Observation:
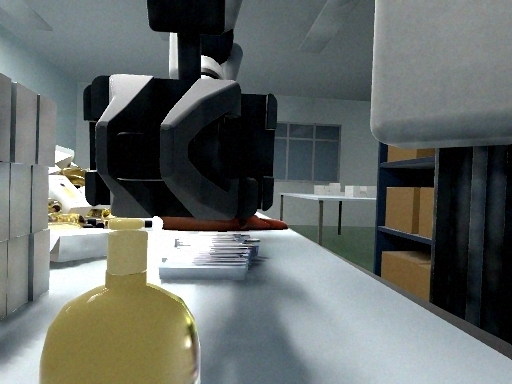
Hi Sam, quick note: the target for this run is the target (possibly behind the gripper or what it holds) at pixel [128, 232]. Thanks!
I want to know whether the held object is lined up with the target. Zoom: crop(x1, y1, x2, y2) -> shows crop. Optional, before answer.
crop(70, 120, 230, 280)
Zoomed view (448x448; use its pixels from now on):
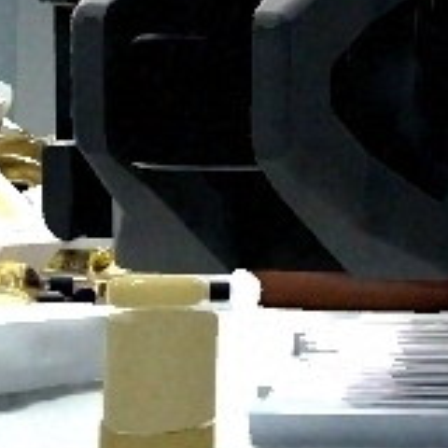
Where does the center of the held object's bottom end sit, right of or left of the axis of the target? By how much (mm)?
right, 3.6 mm
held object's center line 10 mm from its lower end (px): [202, 76]
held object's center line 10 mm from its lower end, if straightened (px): [204, 77]
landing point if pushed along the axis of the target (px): [197, 312]
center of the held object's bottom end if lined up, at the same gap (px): [167, 165]
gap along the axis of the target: 16.4 mm
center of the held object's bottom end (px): [201, 166]
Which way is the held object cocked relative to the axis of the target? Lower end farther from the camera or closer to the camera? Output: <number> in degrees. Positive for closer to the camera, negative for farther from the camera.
-4
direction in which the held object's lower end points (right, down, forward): [-0.04, 1.00, 0.09]
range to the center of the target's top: 11.1 cm
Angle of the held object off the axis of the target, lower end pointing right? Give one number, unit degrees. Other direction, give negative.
1
